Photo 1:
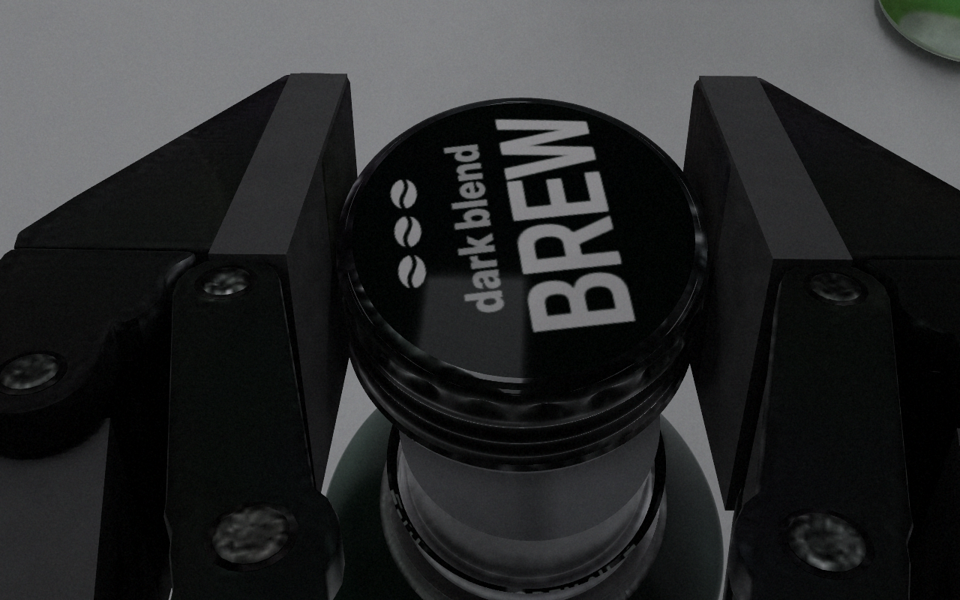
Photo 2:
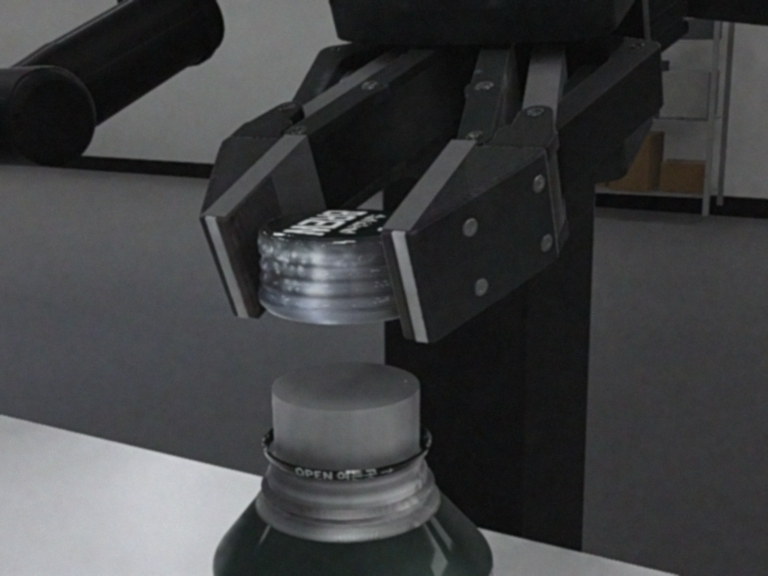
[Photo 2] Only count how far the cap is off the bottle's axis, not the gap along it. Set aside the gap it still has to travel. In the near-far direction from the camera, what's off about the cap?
It's too near the camera.

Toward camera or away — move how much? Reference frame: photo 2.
2.3 mm away from the camera.

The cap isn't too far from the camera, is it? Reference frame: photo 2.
No, it isn't.
